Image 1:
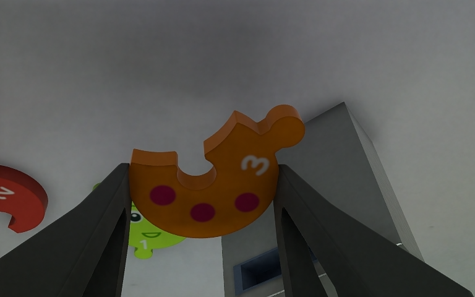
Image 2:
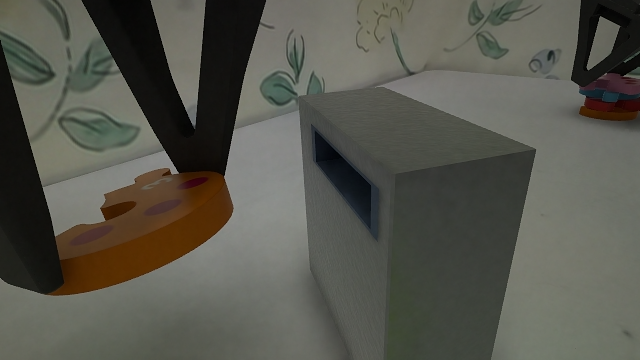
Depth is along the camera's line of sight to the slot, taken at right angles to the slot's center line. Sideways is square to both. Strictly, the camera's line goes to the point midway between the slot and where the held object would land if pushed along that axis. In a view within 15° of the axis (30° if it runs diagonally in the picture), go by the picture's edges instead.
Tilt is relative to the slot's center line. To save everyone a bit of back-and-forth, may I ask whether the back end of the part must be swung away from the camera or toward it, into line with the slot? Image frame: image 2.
Toward

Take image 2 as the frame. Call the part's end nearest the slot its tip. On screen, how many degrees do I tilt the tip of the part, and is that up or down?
6°, down

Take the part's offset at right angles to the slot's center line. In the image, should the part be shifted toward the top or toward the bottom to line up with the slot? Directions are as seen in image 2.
Toward the top

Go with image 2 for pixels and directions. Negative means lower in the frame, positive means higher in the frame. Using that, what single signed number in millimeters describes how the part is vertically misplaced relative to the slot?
-2 mm

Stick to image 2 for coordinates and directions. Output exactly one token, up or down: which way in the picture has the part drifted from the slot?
down
